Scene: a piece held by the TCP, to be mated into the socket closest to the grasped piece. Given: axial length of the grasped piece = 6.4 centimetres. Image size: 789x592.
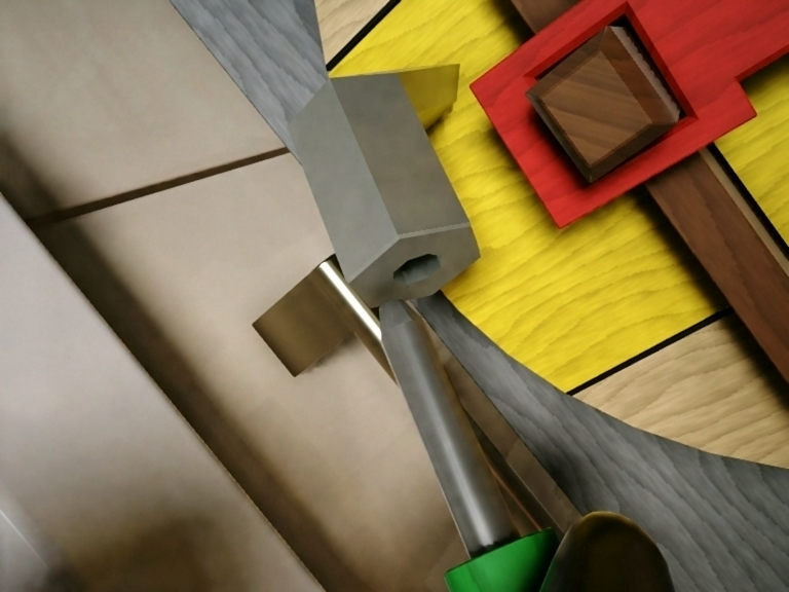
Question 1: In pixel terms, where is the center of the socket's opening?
[417, 269]
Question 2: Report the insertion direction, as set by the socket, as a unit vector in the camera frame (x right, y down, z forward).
[-0.35, -0.84, 0.41]
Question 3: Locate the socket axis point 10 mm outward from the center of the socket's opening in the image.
[442, 326]
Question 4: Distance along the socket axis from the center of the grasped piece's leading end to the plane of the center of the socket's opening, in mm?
2 mm
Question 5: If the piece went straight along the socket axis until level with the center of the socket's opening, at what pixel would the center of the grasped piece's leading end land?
[386, 294]
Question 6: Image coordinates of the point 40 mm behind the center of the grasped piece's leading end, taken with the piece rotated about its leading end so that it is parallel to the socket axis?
[496, 564]
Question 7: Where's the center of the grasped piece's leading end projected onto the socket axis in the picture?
[422, 280]
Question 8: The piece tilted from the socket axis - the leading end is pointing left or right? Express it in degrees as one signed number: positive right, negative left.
-1
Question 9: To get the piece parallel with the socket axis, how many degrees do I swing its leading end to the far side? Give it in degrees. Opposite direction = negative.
0
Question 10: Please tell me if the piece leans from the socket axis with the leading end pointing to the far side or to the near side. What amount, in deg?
0°
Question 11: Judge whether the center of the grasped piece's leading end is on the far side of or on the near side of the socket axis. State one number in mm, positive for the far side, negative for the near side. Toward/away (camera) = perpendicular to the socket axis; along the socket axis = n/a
4
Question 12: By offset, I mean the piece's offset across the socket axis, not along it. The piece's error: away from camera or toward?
Away from the camera.
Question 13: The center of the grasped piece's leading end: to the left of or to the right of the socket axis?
left
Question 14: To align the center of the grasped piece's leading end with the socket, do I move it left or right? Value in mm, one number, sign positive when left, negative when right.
-6
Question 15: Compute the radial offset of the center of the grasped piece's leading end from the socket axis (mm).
7 mm
